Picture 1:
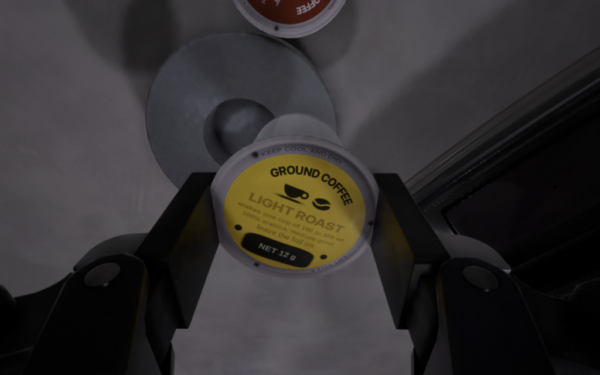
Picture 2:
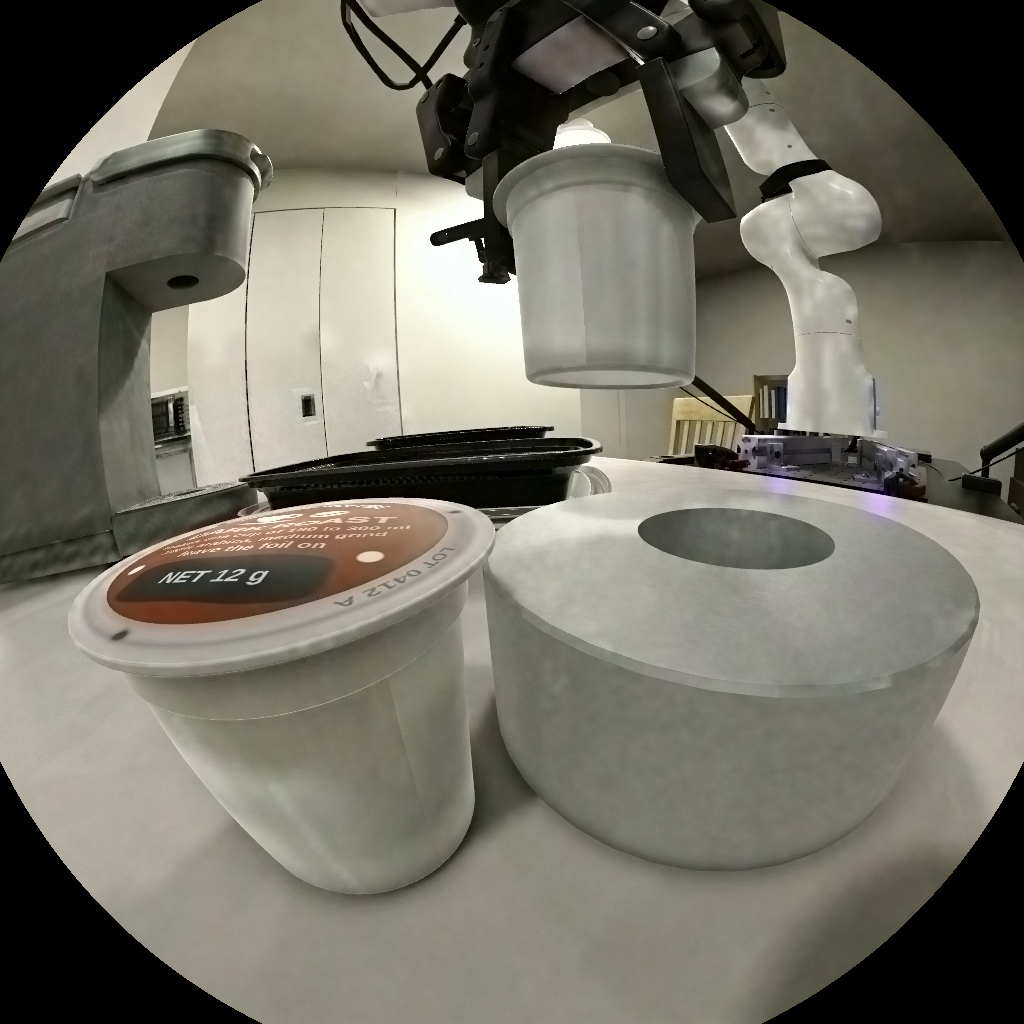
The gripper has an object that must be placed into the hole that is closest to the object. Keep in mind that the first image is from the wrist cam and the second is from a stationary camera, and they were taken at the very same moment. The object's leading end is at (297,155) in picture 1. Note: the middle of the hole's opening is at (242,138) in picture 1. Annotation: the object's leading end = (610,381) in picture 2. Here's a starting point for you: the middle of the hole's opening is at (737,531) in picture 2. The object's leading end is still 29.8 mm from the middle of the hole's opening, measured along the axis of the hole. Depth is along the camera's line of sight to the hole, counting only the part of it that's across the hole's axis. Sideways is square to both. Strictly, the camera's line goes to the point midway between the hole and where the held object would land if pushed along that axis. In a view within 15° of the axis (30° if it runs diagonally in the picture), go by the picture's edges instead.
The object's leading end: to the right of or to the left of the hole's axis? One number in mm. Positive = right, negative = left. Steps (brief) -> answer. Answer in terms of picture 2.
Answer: Leading end at (610,381), hole at (737,531)
Gap along the axis ≈ 29.8 mm
Pushed straight in, it lands at (614,514)
Its miss has a component of 124.2 px left
Scale that way ≈ 4.63 px/mm
Offset = 124.2 / 4.63 = 26.8 mm
Answer: -26.8

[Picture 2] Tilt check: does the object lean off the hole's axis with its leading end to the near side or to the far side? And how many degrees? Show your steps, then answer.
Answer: Leading end at (610,381)
30 mm back along its center line: (604,257)
If it were straight, that would be at (599,256)
The difference has a component of 2.0 px to the far side
At about 1.77 px/mm, that's 2.0 / 1.77 = 1.1 mm
Its tail end leans asin(1.1 / 30) = 2° that way, so its leading end points to the near side
Answer: 2° to the near side

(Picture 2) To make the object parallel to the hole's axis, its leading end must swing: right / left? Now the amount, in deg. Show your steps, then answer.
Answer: Leading end at (610,381)
30 mm back along its center line: (604,257)
If it were straight, that would be at (599,256)
The difference has a component of 4.4 px right
At about 4.31 px/mm, that's 4.4 / 4.31 = 1.0 mm
Its tail end leans asin(1.0 / 30) = 2° that way, so its leading end points left
Answer: 2° right

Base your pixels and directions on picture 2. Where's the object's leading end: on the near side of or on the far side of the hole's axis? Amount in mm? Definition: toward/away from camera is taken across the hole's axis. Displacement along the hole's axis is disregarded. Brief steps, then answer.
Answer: Picture 2: leading end at (610,381), hole at (737,531)
Picture 1: leading end at (297,155), hole at (242,138)
Let g be the gap along the axis, d the offset away from picture 2's camera, and s the offset to the right in picture 2
s ≈ -26.8 mm
In picture 2 it looks 30.1 mm out along the axis: 0.96 g + 0.26 d + 0.05 s = 30.1
In picture 1 it looks 23.0 mm across the axis (right is positive): 0.83 d - 0.55 s = 23.0
Solving: g = 30.1 mm, d = 10.0 mm
Answer: 10.0 mm to the far side

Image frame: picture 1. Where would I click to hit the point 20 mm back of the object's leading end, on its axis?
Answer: (296,177)

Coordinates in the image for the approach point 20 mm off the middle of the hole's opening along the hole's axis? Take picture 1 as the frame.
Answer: (235,152)

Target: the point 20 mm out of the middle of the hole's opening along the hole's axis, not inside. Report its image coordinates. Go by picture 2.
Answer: (741,428)

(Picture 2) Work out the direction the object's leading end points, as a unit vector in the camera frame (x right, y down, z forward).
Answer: [0.01, 0.98, 0.21]

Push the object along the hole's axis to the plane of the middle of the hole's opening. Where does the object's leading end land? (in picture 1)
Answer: (298,133)
